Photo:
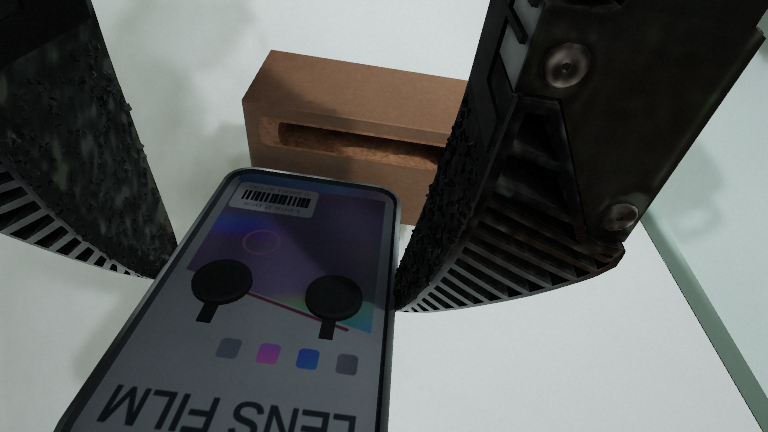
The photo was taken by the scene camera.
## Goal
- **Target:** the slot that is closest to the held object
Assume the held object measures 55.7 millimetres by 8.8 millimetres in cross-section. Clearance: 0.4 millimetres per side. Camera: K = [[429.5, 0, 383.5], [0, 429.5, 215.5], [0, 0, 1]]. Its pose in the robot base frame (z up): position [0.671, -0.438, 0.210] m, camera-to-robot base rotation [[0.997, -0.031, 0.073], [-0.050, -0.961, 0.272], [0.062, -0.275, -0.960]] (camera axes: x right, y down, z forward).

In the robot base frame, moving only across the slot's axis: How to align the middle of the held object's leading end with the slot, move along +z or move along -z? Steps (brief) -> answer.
Move right ≈ 10.7 mm, along [0.96, -0.25, -0.13]
Move farther from the camera ≈ -9.8 mm, along [-0.22, -0.40, -0.89]
z: 10.7 × -0.13 + -9.8 × -0.89 = 7.3 mm
Final answer: +z
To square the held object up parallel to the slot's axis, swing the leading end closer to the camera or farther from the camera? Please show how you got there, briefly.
If it were straight, the held object would be seen about 45° from end-on
It's seen about 35° from end-on
Its back end leans 45 - 35 = 10° closer to the camera, so its leading end points farther from the camera
Final answer: Closer
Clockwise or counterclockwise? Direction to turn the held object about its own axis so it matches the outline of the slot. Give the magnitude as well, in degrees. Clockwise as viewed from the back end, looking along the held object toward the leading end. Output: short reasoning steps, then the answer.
Across its leading end, its midline runs from (246, 174) to (389, 195)
Matched to the slot, that would run from (246, 174) to (389, 195)
So it's rolled about 0°
Final answer: 0°
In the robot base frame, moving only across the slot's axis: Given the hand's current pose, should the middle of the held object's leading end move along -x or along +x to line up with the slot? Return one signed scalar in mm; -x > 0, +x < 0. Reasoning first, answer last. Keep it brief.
Move right ≈ 10.7 mm, along [0.96, -0.25, -0.13]
Move farther from the camera ≈ -9.8 mm, along [-0.22, -0.40, -0.89]
x: 10.7 × 0.96 + -9.8 × -0.22 = 12.4 mm
Final answer: -12.4
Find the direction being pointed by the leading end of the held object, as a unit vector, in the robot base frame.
[0.15, 0.79, -0.59]
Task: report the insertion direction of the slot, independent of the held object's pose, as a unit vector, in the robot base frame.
[0.17, 0.88, -0.44]
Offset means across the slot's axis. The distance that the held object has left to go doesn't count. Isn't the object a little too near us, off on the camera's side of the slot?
No
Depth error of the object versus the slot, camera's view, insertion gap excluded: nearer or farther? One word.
farther
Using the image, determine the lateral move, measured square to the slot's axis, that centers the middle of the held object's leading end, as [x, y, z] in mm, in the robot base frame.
[12.5, 1.3, 7.3]
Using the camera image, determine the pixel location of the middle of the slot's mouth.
(361, 146)
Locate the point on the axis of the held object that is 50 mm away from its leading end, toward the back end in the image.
(277, 302)
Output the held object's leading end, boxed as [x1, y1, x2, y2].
[246, 165, 389, 204]
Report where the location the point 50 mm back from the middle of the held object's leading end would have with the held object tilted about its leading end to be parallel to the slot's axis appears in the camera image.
(277, 322)
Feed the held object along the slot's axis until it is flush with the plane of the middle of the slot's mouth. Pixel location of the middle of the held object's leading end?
(325, 159)
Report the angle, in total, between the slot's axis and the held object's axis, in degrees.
10°
